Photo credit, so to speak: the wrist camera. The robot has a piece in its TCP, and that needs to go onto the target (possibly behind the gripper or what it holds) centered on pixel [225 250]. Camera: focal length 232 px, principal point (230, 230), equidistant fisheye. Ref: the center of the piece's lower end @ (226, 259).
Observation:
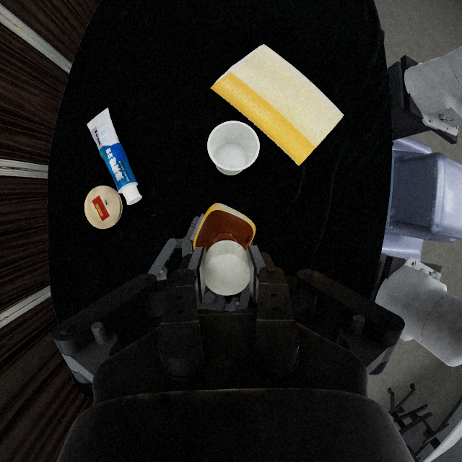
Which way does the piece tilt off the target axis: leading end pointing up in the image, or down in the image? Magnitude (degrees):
Up, 8°

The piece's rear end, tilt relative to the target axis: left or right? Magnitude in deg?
0°

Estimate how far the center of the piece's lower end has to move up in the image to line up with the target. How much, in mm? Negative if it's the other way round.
-0.2

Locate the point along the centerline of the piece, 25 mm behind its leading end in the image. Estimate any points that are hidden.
(227, 276)

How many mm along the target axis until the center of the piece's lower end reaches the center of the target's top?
Unclear when looking along the axis: about 27 to 47 mm. A look from the side would help.

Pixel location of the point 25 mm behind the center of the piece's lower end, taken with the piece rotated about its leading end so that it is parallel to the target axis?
(227, 270)

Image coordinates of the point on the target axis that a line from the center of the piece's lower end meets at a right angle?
(226, 259)

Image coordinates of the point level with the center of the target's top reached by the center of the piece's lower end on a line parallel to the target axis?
(225, 250)
